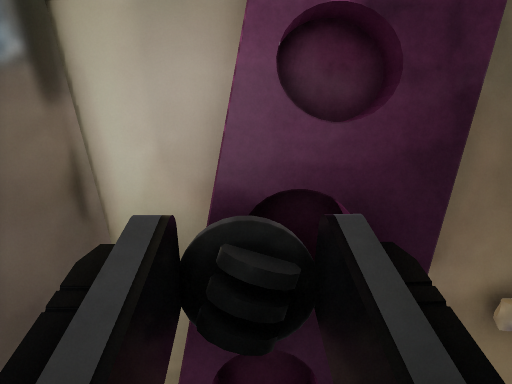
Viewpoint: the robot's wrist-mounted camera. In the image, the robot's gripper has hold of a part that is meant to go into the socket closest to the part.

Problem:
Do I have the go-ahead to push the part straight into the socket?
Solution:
Not yet. Swing the part's rear end 5 deg to the far side, pivoting on its leading end. Shift the part 13.7 mm right. Then slide it straight in.
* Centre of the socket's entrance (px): [299, 241]
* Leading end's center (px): [247, 272]
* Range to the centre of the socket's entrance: 9.2 cm
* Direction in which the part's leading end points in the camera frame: [-0.03, -0.08, 1.00]
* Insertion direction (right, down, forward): [-0.02, -0.17, 0.99]
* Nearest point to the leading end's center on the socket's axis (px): [308, 259]
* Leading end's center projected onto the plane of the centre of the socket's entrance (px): [247, 253]
